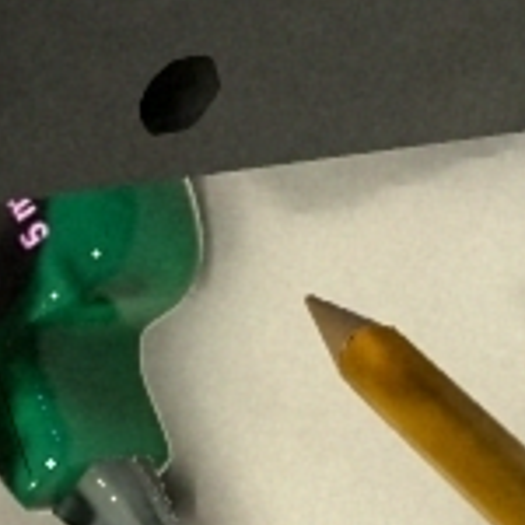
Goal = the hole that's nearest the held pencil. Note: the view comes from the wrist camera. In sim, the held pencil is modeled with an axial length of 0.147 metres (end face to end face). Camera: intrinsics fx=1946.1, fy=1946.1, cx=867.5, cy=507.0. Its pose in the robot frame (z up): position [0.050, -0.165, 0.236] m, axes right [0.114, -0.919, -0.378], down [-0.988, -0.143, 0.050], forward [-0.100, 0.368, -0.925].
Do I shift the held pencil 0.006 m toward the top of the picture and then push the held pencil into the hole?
Not yet. Tilt the held pencil's tail end 23.4 degrees away from the viewer, pivoting on its leading end. Then make that move, and guide it straight in.
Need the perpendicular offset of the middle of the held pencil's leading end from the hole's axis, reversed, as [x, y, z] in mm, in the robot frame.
[4.8, -3.0, -2.4]
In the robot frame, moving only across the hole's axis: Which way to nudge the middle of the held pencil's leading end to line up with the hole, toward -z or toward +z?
-z
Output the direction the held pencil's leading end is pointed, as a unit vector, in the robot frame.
[0.34, 0.87, -0.36]
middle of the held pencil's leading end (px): (307, 298)
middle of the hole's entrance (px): (180, 95)
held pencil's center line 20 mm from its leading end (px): (400, 385)
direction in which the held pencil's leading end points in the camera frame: [-0.62, -0.48, 0.62]
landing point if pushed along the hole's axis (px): (138, 136)
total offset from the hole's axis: 0.006 m
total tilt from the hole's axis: 23.4 degrees
